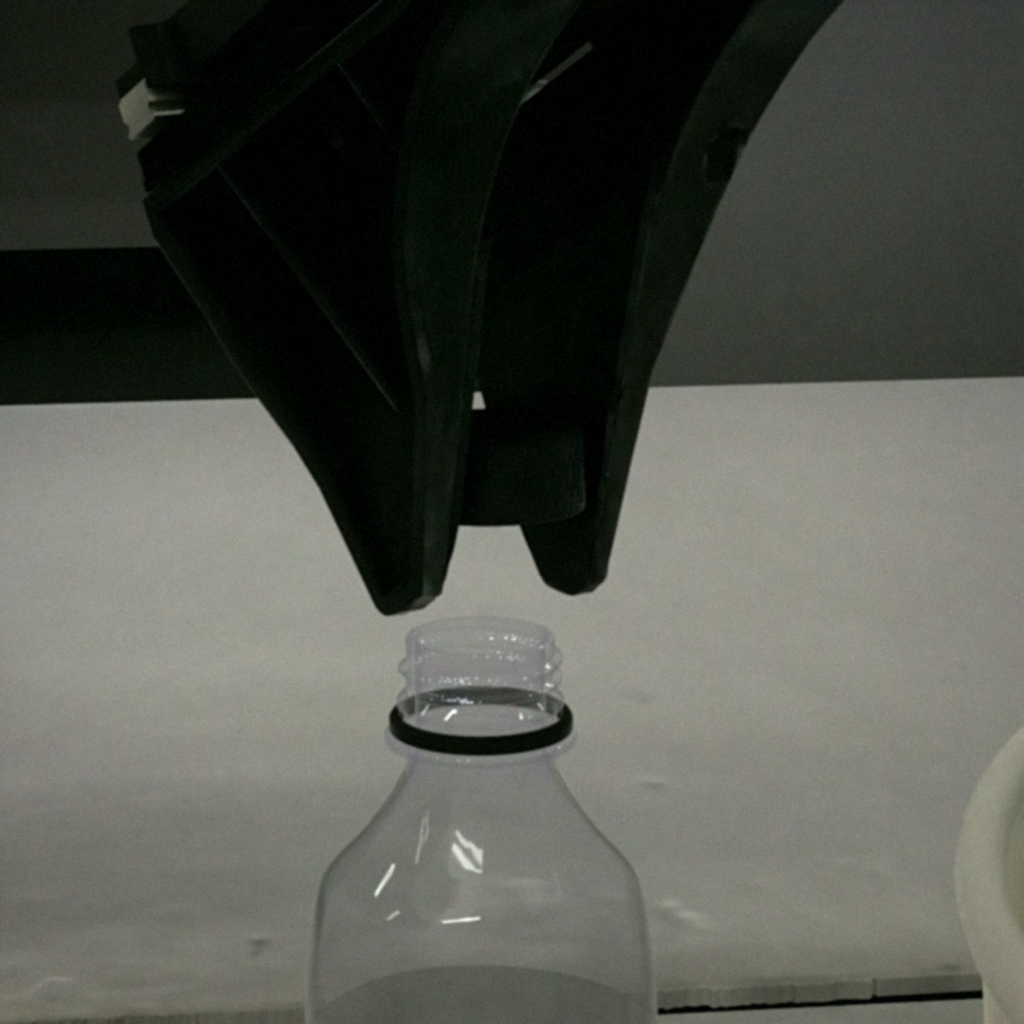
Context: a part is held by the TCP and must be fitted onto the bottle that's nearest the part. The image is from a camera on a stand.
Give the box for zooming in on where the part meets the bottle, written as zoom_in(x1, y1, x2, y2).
zoom_in(290, 320, 710, 740)
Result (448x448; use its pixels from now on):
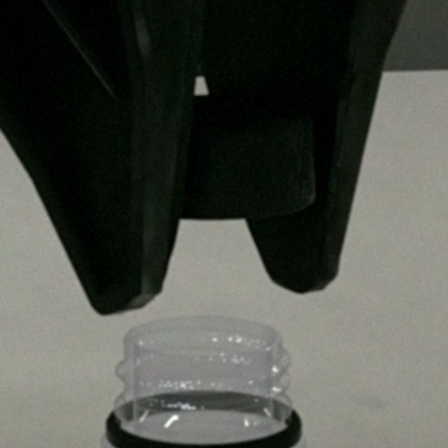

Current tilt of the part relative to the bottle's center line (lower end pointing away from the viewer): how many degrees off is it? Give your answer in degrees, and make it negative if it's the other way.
-2

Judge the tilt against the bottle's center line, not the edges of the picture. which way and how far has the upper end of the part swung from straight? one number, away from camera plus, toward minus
+2°

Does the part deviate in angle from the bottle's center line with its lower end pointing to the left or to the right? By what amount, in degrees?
right, 1°

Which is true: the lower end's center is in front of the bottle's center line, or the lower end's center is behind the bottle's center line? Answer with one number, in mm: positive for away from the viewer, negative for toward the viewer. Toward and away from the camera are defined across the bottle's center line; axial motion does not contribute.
-3.2

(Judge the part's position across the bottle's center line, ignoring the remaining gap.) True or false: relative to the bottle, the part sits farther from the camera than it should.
False
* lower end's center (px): (216, 200)
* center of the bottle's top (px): (202, 336)
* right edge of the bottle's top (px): (283, 336)
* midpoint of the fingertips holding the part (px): (252, 281)
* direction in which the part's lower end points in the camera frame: [0.01, 0.98, 0.21]
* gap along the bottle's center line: 22.6 mm
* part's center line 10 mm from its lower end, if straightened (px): (216, 136)
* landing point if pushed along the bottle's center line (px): (217, 342)
